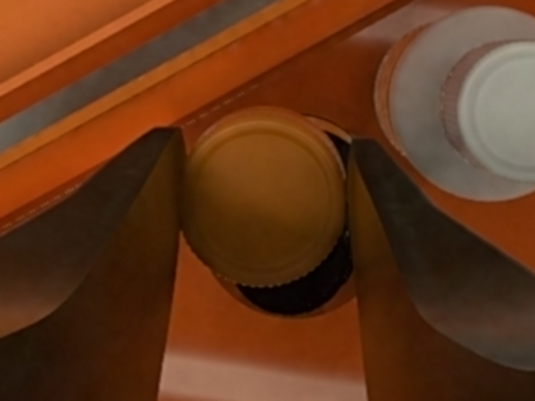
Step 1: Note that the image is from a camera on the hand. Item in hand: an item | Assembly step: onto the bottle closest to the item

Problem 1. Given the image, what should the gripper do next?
Move the item 4 mm right and 15 mm down in the image. Then guide it straight on.
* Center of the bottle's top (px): (288, 253)
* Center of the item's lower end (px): (264, 186)
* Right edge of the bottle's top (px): (351, 254)
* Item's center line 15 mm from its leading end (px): (261, 199)
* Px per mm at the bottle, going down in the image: 5.2
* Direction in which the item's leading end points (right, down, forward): [0.01, 0.01, 1.00]
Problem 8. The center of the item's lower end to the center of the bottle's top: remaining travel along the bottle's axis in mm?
Unclear from nearly end-on: roughly 0 to 17 mm. A side view would settle it.
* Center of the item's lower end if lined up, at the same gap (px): (286, 267)
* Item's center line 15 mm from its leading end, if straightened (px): (259, 199)
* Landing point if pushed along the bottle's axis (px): (268, 178)
